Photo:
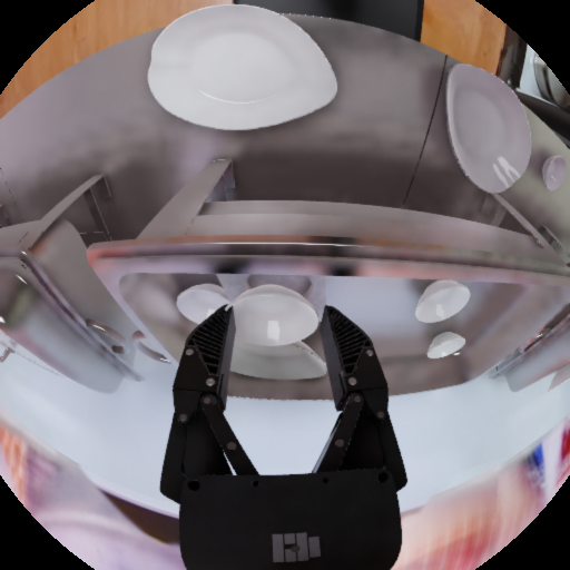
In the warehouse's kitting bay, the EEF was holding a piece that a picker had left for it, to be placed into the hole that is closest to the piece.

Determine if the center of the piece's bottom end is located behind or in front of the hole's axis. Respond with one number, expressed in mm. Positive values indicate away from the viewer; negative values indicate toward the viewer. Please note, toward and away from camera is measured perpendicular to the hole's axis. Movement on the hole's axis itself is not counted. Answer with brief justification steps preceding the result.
Leading end at (270, 298), hole at (278, 289)
Gap along the axis ≈ 14.3 mm
Pushed straight in, it lands at (272, 285)
Its miss has a component of 4.3 px toward the viewer
Scale that way ≈ 0.77 px/mm
Offset = 4.3 / 0.77 = 5.6 mm
Final answer: -5.6
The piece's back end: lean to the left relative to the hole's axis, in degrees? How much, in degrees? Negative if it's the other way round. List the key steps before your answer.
Leading end at (270, 298)
20 mm back along its center line: (270, 320)
If it were straight, that would be at (269, 320)
The difference has a component of 1.5 px to the right
At about 1.36 px/mm, that's 1.5 / 1.36 = 1.1 mm
Its back end leans asin(1.1 / 20) = 3° that way, so its leading end points to the left
Final answer: -3
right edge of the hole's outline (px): (312, 292)
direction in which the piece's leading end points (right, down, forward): [-0.03, -0.76, 0.65]
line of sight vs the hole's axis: 50°
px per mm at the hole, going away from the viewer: 0.8
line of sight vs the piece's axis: 53°
